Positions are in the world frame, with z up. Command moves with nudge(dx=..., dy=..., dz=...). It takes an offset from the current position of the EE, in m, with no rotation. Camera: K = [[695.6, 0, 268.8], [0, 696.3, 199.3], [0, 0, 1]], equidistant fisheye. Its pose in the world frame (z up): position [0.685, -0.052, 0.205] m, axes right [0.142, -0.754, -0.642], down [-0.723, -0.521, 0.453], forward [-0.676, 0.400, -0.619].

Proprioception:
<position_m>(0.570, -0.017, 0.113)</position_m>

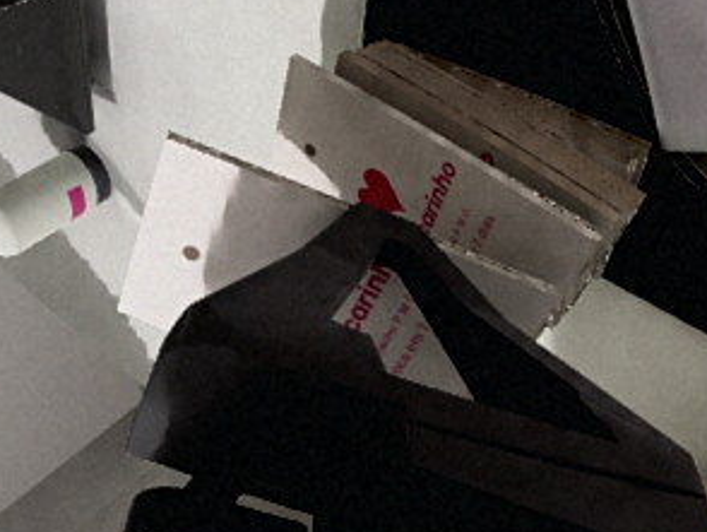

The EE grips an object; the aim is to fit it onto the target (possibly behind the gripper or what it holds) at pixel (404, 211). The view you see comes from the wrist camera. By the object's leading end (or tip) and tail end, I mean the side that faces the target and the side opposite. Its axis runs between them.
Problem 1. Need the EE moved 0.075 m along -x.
nudge(dx=-0.075, dy=0.000, dz=0.000)
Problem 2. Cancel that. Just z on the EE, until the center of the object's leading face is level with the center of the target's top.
nudge(dx=0.000, dy=0.000, dz=-0.039)
